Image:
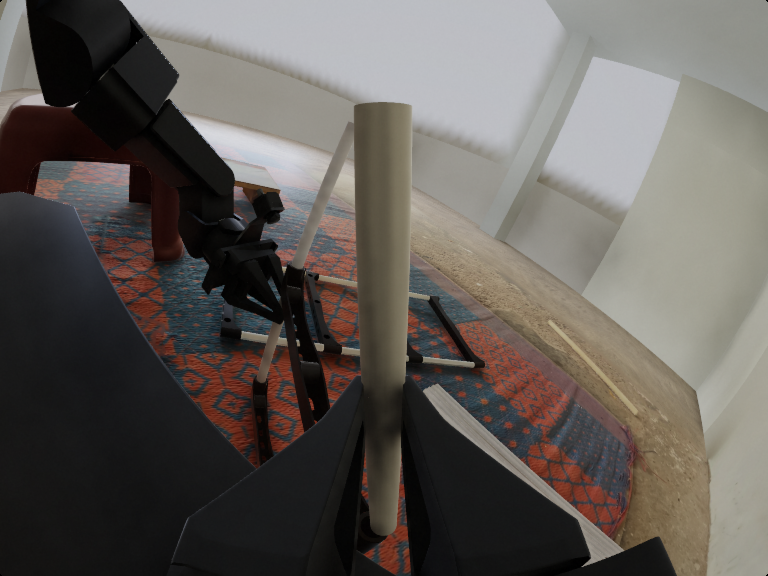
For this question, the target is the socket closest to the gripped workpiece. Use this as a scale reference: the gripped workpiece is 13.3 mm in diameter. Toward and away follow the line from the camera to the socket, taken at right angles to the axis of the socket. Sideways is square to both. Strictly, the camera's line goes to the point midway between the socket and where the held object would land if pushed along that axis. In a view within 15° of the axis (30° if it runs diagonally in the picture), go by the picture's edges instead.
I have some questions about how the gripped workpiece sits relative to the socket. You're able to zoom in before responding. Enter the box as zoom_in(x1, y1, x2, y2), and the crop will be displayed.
zoom_in(360, 440, 480, 560)
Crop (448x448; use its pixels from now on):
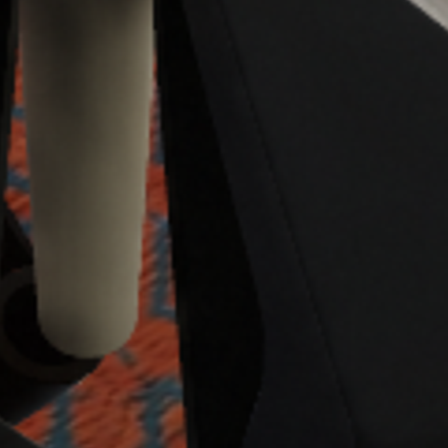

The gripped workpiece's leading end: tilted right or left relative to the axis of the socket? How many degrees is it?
Right, 18°

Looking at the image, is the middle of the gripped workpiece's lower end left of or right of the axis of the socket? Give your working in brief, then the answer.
Leading end at (87, 316), socket at (46, 324)
Gap along the axis ≈ 6.4 mm
Pushed straight in, it lands at (69, 332)
Its miss has a component of 20.6 px right
Scale that way ≈ 6.87 px/mm
Offset = 20.6 / 6.87 = 3.0 mm
Answer: Right
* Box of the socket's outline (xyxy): [1, 283, 91, 366]
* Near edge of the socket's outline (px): (15, 350)
